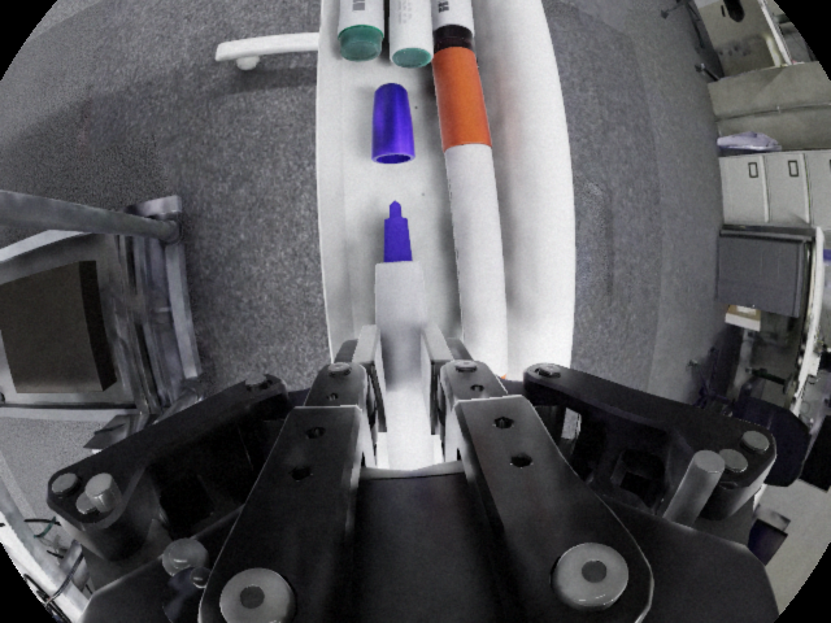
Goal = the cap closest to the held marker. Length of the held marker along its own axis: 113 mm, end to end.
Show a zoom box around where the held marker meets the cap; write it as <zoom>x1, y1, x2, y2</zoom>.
<zoom>310, 110, 490, 290</zoom>
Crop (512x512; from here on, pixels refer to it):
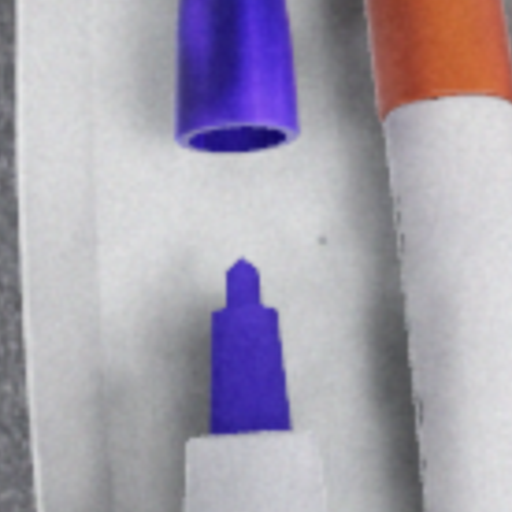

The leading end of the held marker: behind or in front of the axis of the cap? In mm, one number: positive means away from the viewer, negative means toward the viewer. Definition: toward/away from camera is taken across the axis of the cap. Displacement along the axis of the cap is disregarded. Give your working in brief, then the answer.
Leading end at (241, 255), cap at (237, 139)
Gap along the axis ≈ 14.7 mm
Pushed straight in, it lands at (236, 140)
Its miss has a component of 0.6 px away from the viewer
Scale that way ≈ 2.08 px/mm
Offset = 0.6 / 2.08 = 0.3 mm
=> 0.3

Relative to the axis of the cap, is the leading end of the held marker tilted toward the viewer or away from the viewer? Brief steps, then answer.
If it were straight, the held marker would be seen about 82° from end-on
It's seen about 76° from end-on
Its tail end leans 82 - 76 = 6° toward the viewer, so its leading end points away from the viewer
=> Away

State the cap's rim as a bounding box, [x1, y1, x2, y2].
[188, 126, 285, 151]

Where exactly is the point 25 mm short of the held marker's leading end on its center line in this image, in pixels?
(252, 460)

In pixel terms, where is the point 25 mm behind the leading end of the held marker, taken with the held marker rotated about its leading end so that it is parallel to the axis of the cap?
(252, 460)
